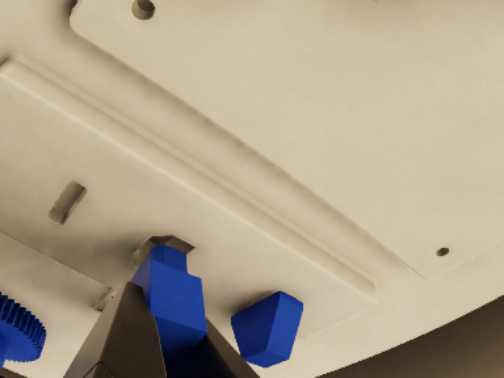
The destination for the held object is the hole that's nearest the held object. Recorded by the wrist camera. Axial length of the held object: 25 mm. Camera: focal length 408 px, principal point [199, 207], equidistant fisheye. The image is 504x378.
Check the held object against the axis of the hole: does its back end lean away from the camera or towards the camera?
towards
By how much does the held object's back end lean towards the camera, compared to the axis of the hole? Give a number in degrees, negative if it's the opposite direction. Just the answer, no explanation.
14
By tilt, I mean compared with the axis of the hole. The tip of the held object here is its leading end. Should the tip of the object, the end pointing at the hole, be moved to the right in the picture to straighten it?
Yes
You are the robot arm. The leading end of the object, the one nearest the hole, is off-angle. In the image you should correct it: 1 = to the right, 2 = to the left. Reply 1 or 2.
1
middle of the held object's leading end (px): [155, 270]
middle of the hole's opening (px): [158, 255]
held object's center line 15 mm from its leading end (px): [155, 315]
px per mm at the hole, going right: 3.9
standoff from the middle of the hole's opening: 4.4 mm
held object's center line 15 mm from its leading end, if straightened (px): [145, 323]
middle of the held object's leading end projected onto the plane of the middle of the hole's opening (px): [158, 256]
